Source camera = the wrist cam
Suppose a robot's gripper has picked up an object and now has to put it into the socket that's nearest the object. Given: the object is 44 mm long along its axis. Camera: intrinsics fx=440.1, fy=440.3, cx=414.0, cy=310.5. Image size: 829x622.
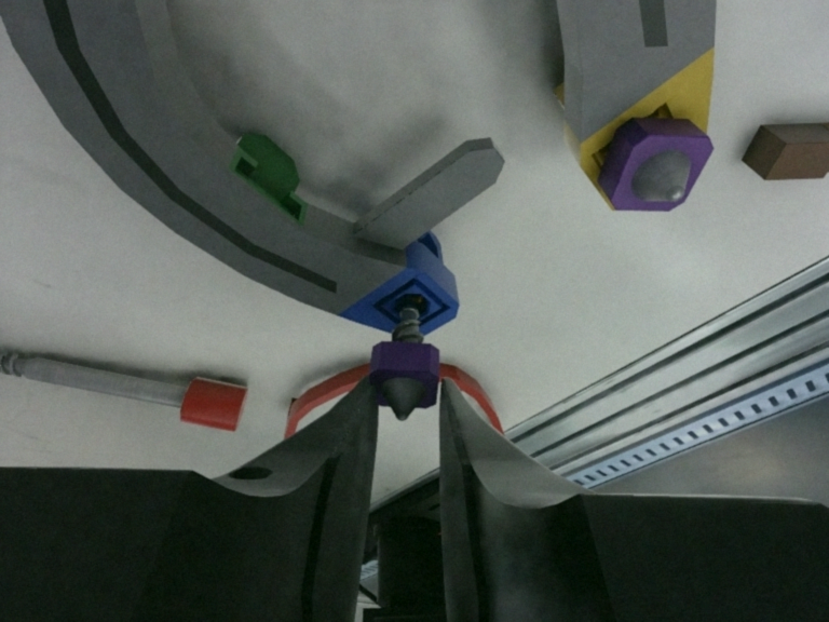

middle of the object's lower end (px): (409, 309)
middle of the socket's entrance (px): (411, 307)
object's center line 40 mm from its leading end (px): (402, 407)
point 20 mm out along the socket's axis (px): (413, 350)
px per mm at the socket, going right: 2.8
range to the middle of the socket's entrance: 15.8 cm
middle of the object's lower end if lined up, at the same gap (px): (411, 308)
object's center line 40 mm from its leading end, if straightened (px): (414, 405)
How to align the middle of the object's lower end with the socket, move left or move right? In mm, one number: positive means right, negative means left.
+1
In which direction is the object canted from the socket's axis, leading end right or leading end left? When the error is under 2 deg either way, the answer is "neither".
right
